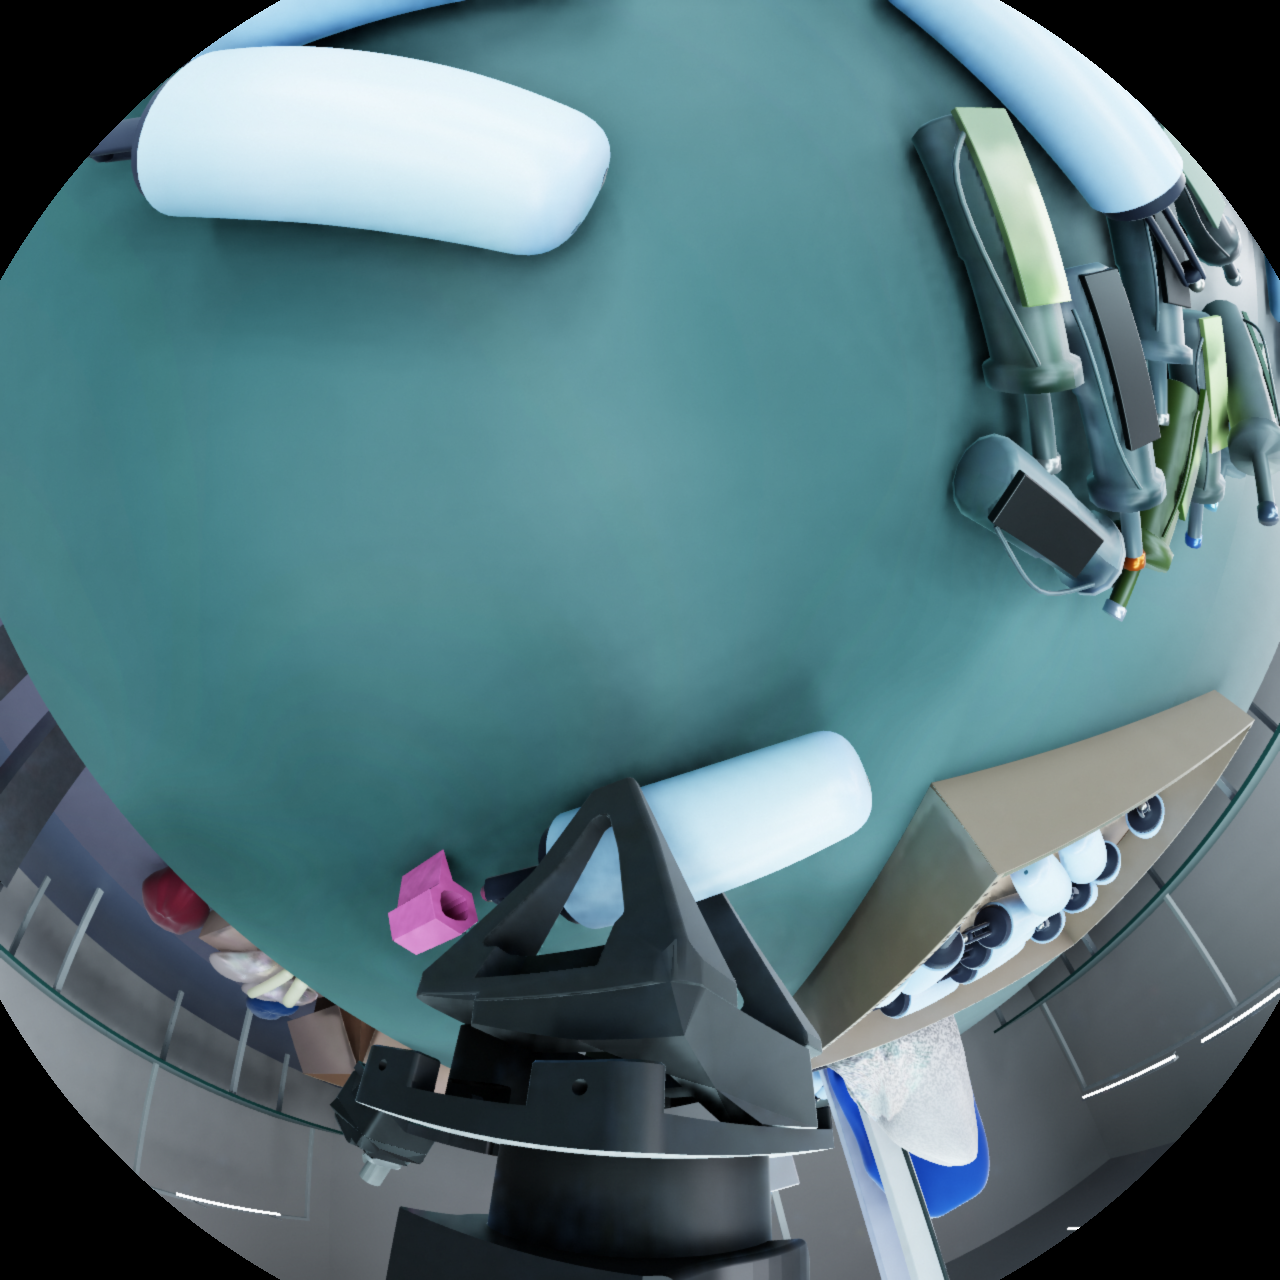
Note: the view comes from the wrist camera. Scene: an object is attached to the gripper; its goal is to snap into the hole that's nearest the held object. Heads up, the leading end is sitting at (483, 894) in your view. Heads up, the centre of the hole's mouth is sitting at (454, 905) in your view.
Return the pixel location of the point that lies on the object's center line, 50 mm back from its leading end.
(597, 866)
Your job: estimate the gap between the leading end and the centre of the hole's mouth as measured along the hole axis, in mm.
6.5 mm
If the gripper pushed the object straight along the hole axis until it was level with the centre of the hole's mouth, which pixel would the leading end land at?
(472, 899)
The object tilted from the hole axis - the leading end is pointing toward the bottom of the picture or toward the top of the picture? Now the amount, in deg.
Up, 12°
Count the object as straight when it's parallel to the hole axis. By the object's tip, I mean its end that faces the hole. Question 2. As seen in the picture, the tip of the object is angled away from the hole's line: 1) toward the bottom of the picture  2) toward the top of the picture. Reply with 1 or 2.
2
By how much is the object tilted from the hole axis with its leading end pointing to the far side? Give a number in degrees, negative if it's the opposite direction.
-2
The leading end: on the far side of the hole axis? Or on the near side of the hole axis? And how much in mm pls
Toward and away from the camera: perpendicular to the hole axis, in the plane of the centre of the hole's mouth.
Far side, 9.8 mm
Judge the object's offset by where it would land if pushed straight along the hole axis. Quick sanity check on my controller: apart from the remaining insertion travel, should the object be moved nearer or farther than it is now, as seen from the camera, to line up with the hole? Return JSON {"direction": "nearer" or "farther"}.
{"direction": "nearer"}
